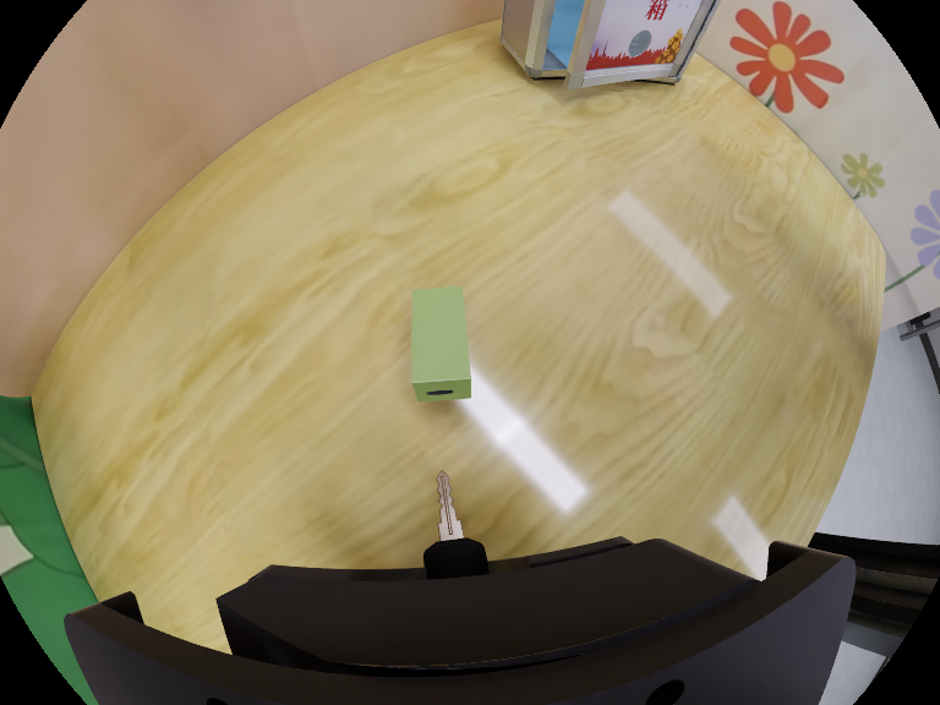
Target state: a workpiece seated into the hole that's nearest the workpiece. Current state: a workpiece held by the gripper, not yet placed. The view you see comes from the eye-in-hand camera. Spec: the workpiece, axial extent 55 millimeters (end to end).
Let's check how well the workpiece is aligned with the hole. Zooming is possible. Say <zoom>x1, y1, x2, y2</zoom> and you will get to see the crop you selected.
<zoom>310, 380, 550, 620</zoom>
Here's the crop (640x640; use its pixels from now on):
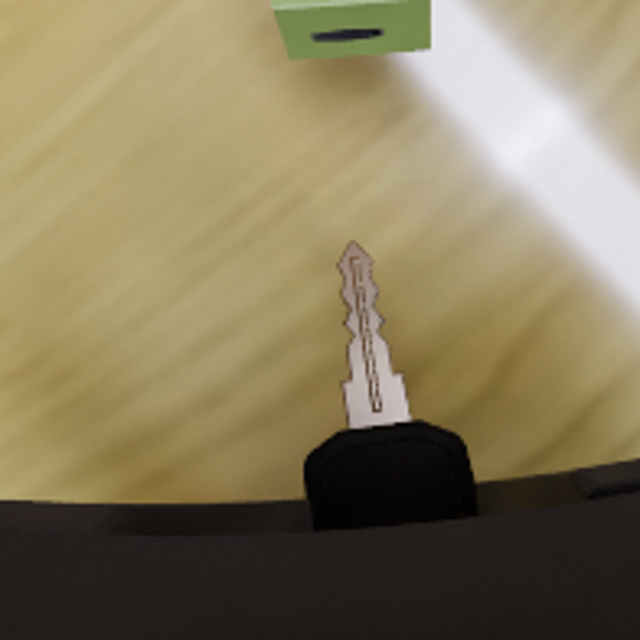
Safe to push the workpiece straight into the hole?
No. Tilt the workpiece's tail end 5° left, pivoting on its leading end. Shift the workpiece 0.9 mm right and 2.0 mm to the near side. Then slide it straight in.
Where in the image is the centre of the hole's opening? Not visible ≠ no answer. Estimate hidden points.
(347, 35)
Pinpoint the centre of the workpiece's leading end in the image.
(352, 241)
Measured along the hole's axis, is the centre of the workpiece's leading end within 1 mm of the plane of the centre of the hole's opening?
no
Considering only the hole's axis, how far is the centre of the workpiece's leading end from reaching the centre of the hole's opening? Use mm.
29.5 mm
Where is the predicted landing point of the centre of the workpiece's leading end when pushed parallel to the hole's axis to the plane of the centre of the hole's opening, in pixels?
(341, 41)
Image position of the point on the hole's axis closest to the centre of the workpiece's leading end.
(358, 237)
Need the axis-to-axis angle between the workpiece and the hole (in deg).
5
